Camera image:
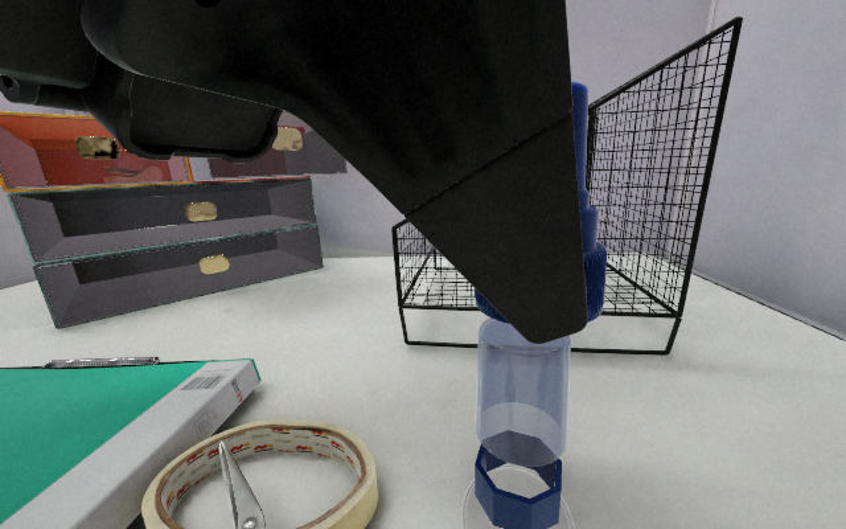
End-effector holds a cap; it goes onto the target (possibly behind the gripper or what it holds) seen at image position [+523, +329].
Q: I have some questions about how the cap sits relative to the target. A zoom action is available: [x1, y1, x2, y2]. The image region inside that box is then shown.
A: [430, 220, 660, 450]
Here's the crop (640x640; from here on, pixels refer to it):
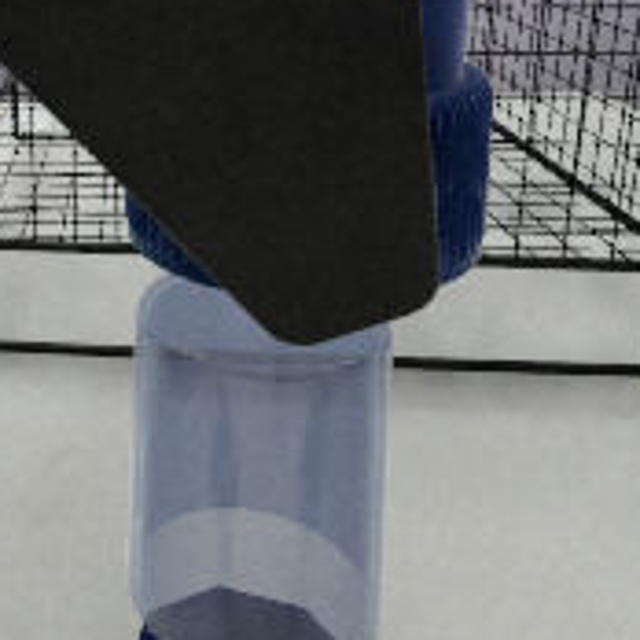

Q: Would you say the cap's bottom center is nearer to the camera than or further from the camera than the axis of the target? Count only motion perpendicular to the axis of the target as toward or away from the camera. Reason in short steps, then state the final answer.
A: Bottom at (294, 231), target at (260, 306)
Gap along the axis ≈ 5.8 mm
Pushed straight on, it lands at (291, 293)
Its miss has a component of 15.6 px further from the camera
Scale that way ≈ 5.19 px/mm
Offset = 15.6 / 5.19 = 3.0 mm
Answer: Further

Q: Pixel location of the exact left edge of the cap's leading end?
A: (130, 222)

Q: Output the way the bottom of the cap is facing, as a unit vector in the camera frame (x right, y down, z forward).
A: [0.07, 0.96, 0.26]

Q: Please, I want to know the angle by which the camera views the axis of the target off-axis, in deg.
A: 64

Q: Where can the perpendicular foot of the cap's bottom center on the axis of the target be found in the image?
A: (262, 242)
